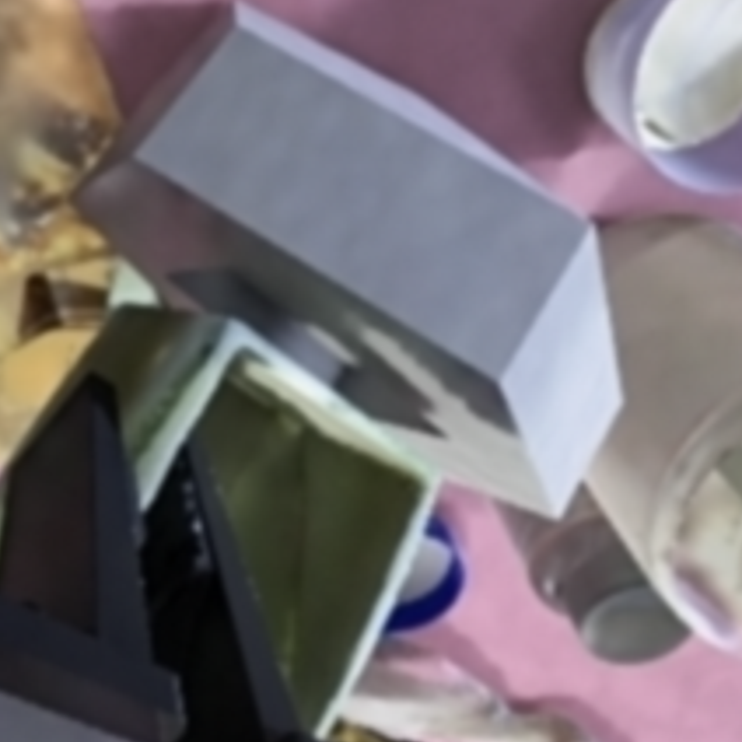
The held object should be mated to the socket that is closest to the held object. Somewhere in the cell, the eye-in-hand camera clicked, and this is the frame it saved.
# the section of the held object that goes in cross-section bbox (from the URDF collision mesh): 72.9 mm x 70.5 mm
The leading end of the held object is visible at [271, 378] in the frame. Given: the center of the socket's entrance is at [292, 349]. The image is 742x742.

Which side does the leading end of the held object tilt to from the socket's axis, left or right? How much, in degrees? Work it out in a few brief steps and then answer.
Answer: Leading end at [271, 378]
20 mm back along its center line: [230, 449]
If it were straight, that would be at [226, 446]
The difference has a component of 5.4 px right
At about 4.13 px/mm, that's 5.4 / 4.13 = 1.3 mm
Its back end leans asin(1.3 / 20) = 4° that way, so its leading end points left
Final answer: Left, 4°

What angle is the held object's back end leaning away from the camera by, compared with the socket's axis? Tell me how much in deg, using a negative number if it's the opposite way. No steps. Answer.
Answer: 0

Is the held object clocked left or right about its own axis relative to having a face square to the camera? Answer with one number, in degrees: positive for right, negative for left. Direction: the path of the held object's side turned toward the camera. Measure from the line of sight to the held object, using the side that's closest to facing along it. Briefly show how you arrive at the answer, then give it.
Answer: Across its leading end, its midline runs from [165, 302] to [362, 444]
Square to the camera, that would run from [153, 308] to [394, 451]
So it's rolled about 31° right
Final answer: +31

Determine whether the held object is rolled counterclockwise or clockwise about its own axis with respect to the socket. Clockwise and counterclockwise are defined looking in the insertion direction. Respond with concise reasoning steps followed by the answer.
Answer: Across its leading end, its midline runs from [165, 302] to [362, 444]
Matched to the socket, that would run from [160, 301] to [370, 446]
So it's rolled about 6° clockwise
Final answer: Clockwise
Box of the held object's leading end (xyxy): [117, 295, 453, 477]
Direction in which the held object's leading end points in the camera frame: [0.51, -0.83, 0.22]
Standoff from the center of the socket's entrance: 15.3 mm
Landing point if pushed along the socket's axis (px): [305, 329]
